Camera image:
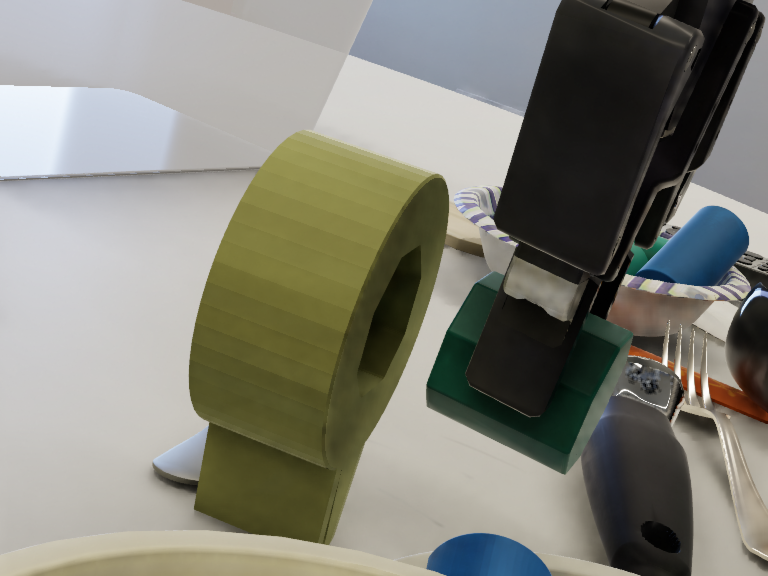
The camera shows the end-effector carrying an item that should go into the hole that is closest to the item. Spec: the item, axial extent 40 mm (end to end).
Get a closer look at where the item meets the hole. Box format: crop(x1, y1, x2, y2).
crop(330, 140, 710, 520)
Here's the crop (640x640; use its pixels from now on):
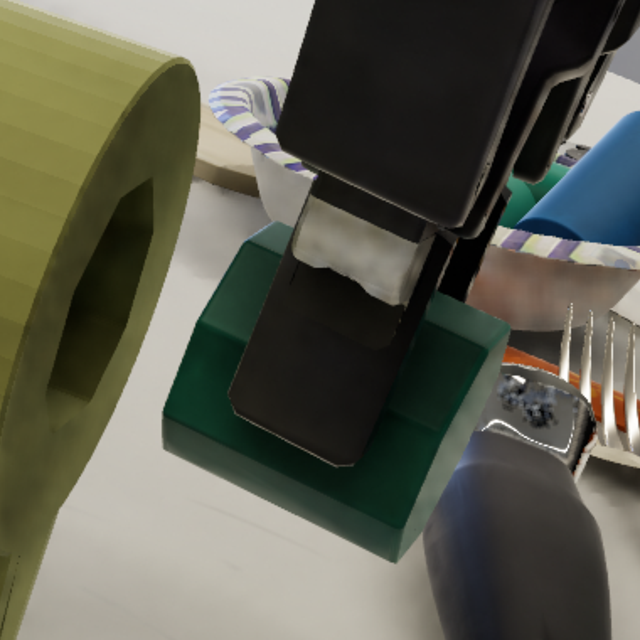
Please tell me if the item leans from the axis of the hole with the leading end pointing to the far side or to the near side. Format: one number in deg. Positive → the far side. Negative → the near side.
1
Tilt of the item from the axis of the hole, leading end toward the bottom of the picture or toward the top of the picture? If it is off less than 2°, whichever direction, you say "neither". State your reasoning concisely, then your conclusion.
Leading end at [215, 336]
30 mm back along its center line: [392, 420]
If it were straight, that would be at [399, 404]
The difference has a component of 17.4 px toward the bottom of the picture
At about 6.63 px/mm, that's 17.4 / 6.63 = 2.6 mm
Its tail end leans asin(2.6 / 30) = 5° that way, so its leading end points toward the top of the picture
Final answer: Up
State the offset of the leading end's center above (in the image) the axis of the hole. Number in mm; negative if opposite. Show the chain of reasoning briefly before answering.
Leading end at [215, 336], hole at [101, 309]
Gap along the axis ≈ 18.3 mm
Pushed straight in, it lands at [105, 296]
Its miss has a component of 13.8 px toward the top of the picture
Scale that way ≈ 6.44 px/mm
Offset = 13.8 / 6.44 = 2.1 mm
Final answer: 2.1
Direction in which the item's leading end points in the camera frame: [-0.88, -0.41, 0.24]
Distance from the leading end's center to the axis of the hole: 2.2 mm
